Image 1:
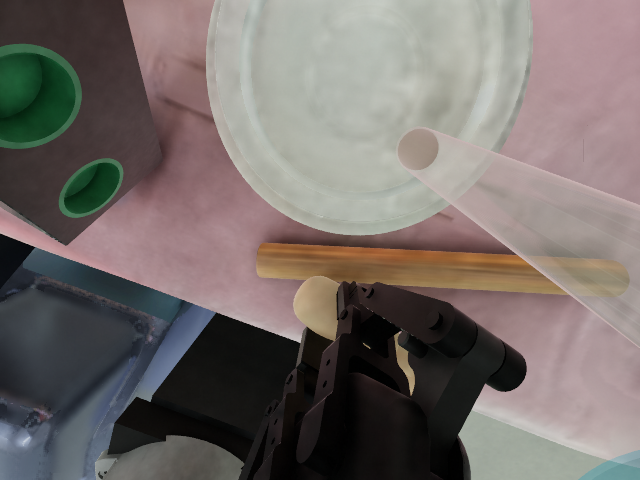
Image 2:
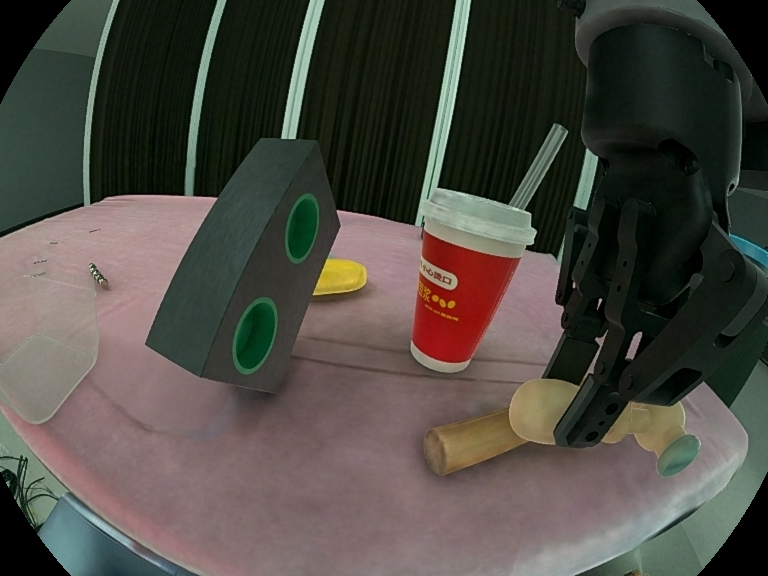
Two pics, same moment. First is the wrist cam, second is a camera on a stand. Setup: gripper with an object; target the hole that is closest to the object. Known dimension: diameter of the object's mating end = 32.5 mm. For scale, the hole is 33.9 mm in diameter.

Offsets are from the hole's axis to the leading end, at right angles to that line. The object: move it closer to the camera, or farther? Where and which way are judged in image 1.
Closer
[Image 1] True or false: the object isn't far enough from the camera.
False
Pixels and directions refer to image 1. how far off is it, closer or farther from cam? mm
farther, 2.1 mm
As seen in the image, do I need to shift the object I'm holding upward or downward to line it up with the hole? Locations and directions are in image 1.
downward
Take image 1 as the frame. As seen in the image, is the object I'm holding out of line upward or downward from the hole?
upward
